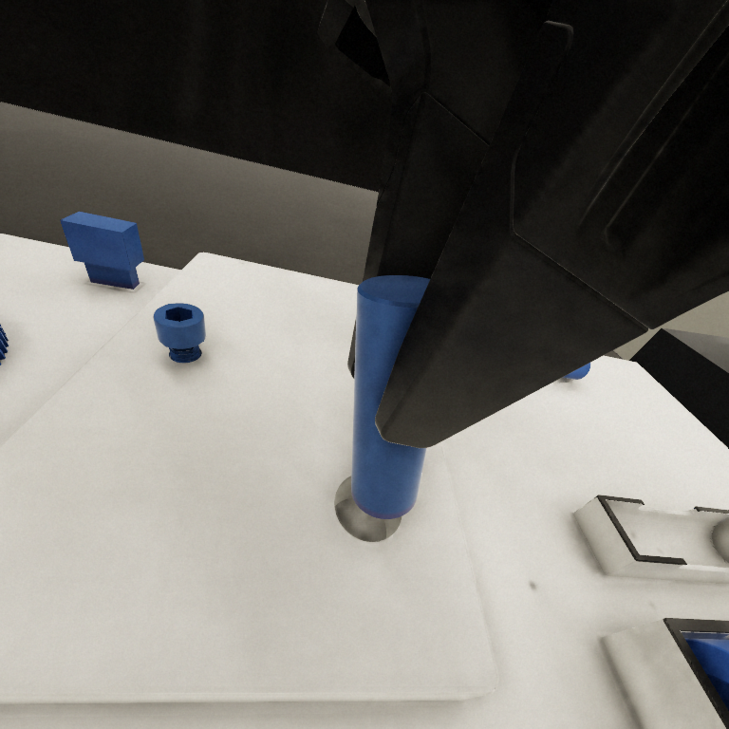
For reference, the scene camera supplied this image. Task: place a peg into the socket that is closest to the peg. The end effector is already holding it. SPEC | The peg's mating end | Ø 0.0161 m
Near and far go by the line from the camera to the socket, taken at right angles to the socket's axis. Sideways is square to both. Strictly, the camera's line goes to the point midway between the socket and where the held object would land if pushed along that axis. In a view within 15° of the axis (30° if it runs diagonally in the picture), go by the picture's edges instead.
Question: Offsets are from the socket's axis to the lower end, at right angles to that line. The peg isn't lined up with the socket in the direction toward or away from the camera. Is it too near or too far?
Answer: Too far
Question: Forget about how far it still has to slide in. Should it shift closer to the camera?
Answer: Yes
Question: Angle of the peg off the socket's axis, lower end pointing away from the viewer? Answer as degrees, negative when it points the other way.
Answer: -3.2
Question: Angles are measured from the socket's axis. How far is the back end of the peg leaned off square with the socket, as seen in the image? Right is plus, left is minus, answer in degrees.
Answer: -14.2°
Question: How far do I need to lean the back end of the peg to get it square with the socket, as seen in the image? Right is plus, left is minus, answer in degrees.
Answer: 14.2°
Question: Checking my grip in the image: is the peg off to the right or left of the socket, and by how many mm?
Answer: Right, 1.6 mm
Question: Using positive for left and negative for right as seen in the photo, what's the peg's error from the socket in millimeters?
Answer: -1.6 mm
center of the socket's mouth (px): (368, 504)
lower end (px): (384, 489)
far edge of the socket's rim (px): (383, 478)
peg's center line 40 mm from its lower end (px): (399, 341)
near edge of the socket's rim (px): (352, 535)
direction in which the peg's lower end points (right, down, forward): [-0.04, 0.86, 0.51]
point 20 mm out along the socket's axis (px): (392, 458)
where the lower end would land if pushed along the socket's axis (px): (379, 498)
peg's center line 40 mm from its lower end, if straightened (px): (450, 367)
